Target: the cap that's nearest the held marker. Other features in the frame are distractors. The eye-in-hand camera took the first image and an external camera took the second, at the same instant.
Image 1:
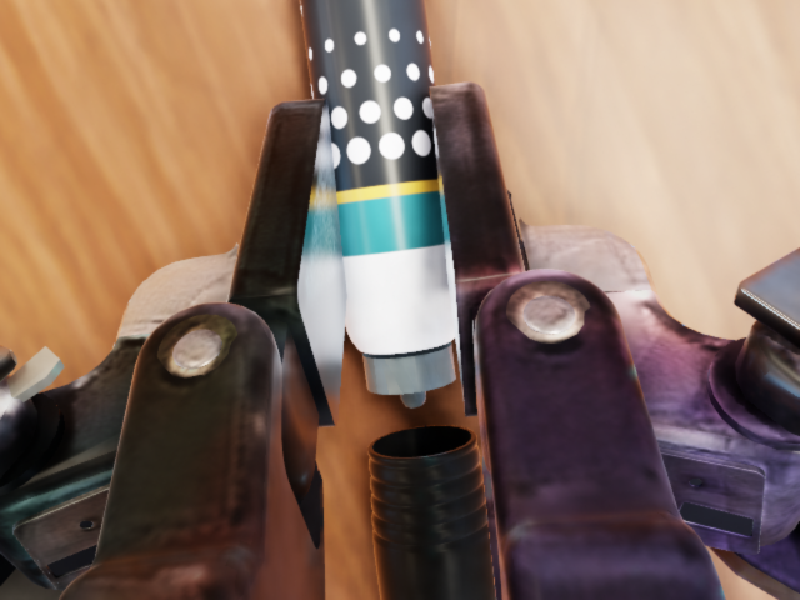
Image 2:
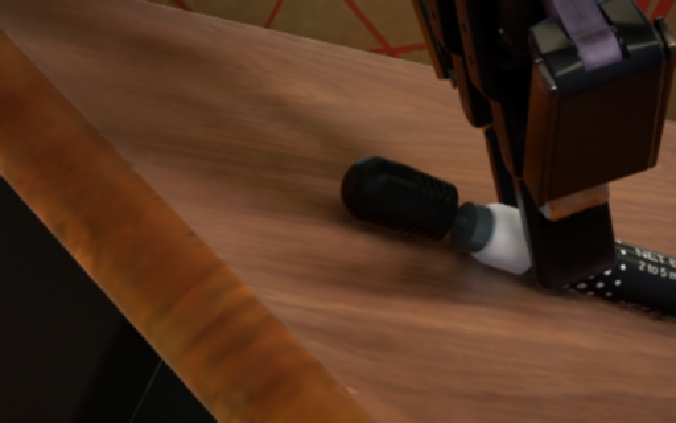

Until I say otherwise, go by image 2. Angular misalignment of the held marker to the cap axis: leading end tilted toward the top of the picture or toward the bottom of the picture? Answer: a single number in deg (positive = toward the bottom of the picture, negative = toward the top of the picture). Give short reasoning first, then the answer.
Leading end at (451, 221)
50 mm back along its center line: (605, 268)
If it were straight, that would be at (604, 270)
The difference has a component of 2.0 px toward the top of the picture
At about 3.74 px/mm, that's 2.0 / 3.74 = 0.5 mm
Its rear end leans asin(0.5 / 50) = 1° that way, so its leading end points toward the bottom of the picture
=> 1
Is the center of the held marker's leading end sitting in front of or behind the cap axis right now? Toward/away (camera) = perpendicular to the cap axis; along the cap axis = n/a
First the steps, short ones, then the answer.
Image 2: leading end at (451, 221), cap at (441, 212)
Image 1: leading end at (415, 408), cap at (421, 440)
Let g be the gap along the axis, d the offset away from image 2's camera, and s the offset downward in image 2
s ≈ 1.5 mm
In image 2 it looks 3.2 mm out along the axis: 0.86 g - 0.51 d = 3.2
In image 1 it looks -0.4 mm across the axis (right is positive): -0.92 d + 0.39 s = -0.4
Solving: g = 4.4 mm, d = 1.1 mm
=> Behind
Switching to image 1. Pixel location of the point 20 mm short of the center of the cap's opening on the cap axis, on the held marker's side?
(404, 300)
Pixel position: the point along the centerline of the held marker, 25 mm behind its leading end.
(392, 233)
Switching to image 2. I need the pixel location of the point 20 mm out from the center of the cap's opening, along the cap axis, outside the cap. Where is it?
(504, 232)
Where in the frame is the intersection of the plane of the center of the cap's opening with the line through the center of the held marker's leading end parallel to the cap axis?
(437, 217)
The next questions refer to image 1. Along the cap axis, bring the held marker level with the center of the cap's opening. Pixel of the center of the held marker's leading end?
(418, 437)
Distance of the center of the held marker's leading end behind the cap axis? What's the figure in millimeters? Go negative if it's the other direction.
1.8
